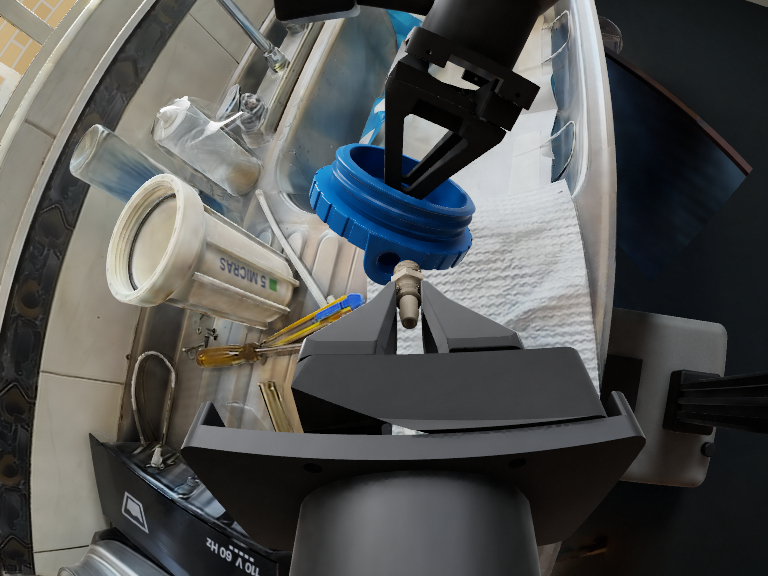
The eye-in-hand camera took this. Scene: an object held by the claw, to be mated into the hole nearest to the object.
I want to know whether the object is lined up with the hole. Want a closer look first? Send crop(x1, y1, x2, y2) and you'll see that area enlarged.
crop(330, 160, 520, 350)
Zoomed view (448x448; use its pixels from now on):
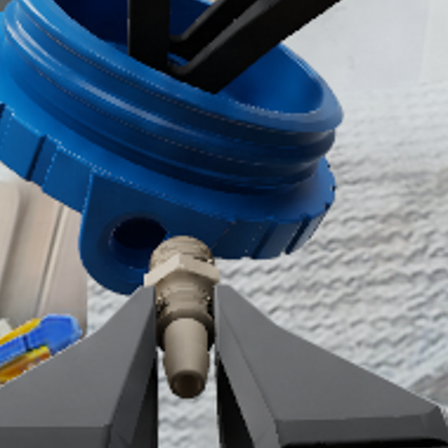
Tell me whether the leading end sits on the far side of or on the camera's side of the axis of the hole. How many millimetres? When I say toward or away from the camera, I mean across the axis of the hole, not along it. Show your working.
Leading end at (182, 264), hole at (140, 248)
Gap along the axis ≈ 17.8 mm
Pushed straight in, it lands at (178, 220)
Its miss has a component of 25.4 px towards the camera
Scale that way ≈ 3.82 px/mm
Offset = 25.4 / 3.82 = 6.6 mm
=> 6.6 mm to the camera's side
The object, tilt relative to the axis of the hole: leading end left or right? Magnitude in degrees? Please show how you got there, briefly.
Leading end at (182, 264)
30 mm back along its center line: (185, 339)
If it were straight, that would be at (190, 357)
The difference has a component of 4.3 px left
At about 5.65 px/mm, that's 4.3 / 5.65 = 0.8 mm
Its rear end leans asin(0.8 / 30) = 2° that way, so its leading end points right
=> 2 degrees right
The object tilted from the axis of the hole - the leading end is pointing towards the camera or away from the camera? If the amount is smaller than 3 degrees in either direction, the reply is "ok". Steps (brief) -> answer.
If it were straight, the object would be seen about 34° from end-on
It's seen about 26° from end-on
Its rear end leans 34 - 26 = 8° towards the camera, so its leading end points away from the camera
=> Away
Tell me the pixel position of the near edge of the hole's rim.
(137, 215)
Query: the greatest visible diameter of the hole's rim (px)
76
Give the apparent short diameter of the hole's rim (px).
64
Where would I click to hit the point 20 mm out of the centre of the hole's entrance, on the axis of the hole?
(141, 299)
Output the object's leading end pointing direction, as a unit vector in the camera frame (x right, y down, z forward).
[0.03, -0.47, 0.88]
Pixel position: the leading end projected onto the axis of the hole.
(141, 293)
